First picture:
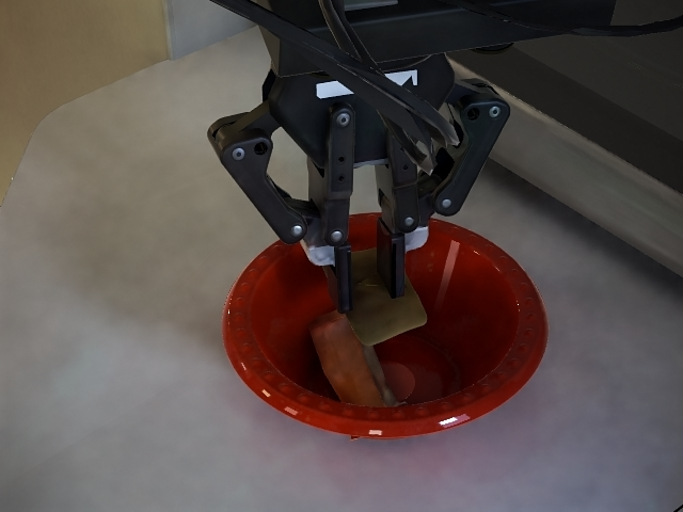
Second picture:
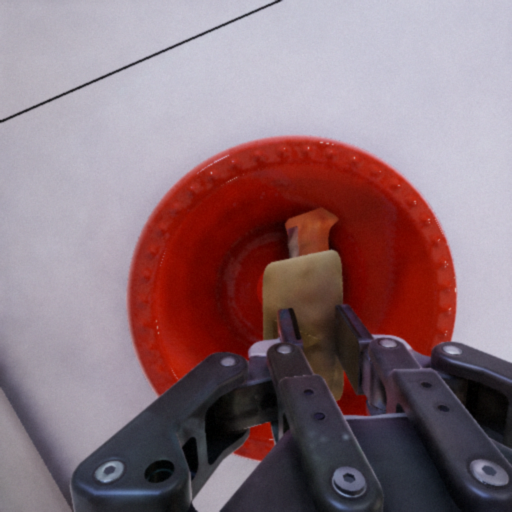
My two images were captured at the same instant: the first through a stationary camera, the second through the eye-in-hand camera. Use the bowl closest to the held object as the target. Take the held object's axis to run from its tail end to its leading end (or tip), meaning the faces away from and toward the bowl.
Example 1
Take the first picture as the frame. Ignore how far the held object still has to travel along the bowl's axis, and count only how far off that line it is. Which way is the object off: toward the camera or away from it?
Away from the camera, 9 mm.

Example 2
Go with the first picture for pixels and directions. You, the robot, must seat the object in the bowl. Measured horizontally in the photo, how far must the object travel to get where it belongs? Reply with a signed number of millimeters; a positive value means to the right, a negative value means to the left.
+5 mm

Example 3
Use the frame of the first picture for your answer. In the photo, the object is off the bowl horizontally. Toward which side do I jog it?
The right side

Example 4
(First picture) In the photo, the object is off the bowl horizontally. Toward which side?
The left side
